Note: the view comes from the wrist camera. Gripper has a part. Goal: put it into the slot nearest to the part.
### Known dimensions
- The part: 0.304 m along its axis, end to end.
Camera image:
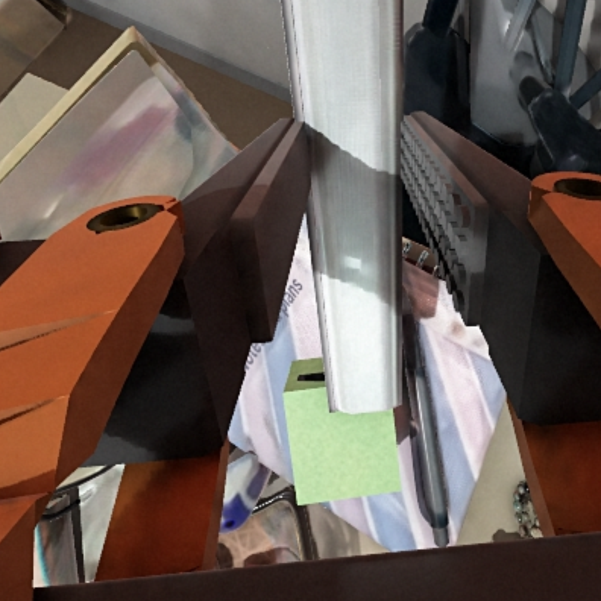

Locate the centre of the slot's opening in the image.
(336, 374)
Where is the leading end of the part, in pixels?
(365, 409)
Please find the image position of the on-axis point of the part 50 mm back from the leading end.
(360, 320)
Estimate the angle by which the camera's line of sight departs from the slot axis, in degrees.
56°
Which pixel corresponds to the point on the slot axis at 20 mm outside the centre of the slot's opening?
(332, 337)
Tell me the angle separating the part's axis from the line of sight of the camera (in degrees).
33°
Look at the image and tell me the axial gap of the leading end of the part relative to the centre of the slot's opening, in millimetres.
3.0 mm
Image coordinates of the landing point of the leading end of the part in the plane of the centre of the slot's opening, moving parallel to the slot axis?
(366, 415)
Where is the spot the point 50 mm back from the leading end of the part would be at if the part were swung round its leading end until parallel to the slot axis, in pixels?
(353, 295)
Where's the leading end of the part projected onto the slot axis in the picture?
(336, 369)
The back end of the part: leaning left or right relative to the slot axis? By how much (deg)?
right, 1°
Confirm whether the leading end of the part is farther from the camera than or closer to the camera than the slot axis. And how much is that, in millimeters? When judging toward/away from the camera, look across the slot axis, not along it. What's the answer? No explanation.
closer, 30.6 mm
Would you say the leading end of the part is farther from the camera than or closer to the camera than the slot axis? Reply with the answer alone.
closer
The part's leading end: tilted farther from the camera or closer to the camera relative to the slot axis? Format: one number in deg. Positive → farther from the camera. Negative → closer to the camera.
19
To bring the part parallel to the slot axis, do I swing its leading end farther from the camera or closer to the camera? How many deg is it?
closer, 19°
